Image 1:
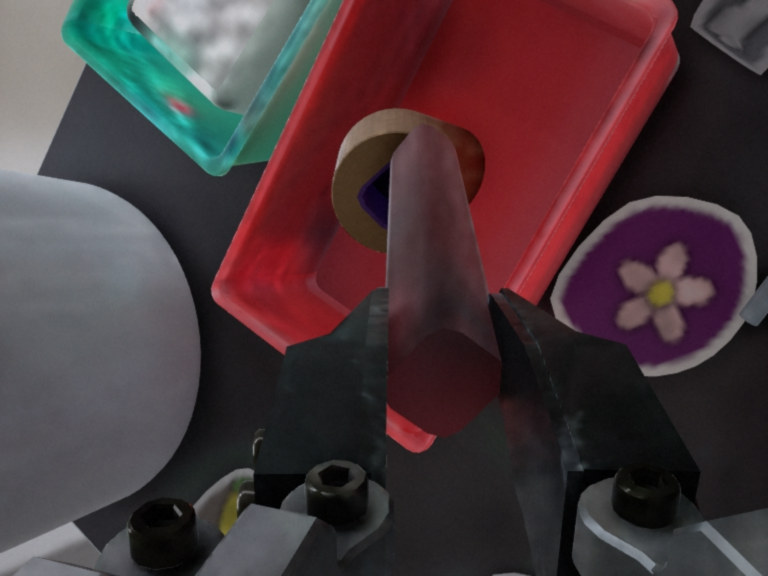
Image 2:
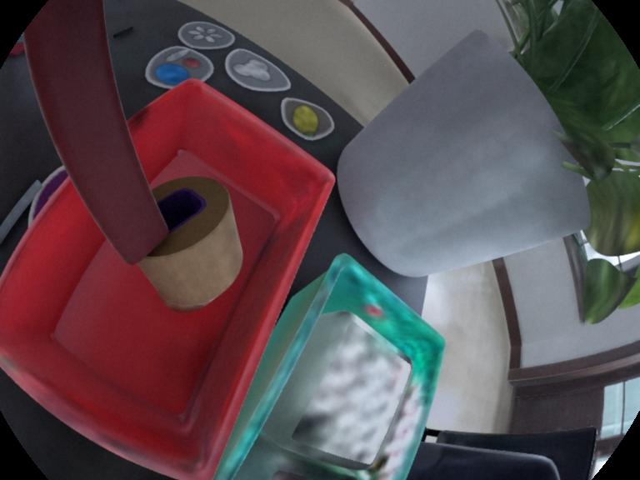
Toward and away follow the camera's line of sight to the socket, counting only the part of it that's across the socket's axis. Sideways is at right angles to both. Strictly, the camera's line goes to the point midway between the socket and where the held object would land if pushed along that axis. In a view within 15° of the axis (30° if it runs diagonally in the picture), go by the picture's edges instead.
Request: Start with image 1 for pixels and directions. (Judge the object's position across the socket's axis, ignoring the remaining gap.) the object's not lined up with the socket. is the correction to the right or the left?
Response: to the left
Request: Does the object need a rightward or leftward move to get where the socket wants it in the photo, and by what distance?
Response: Leftward, 8 mm
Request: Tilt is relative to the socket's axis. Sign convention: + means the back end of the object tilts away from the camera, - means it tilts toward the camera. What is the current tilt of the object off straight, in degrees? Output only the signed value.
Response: -1.5
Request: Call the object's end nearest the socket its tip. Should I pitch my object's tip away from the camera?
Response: No.
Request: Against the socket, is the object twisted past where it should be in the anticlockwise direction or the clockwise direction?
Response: anticlockwise
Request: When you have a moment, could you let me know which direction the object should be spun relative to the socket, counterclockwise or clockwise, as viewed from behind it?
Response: Clockwise
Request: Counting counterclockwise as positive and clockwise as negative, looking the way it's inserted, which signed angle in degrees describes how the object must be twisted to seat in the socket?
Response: -8.2°
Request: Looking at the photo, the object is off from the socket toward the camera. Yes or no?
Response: Yes
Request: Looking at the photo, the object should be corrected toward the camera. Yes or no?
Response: No
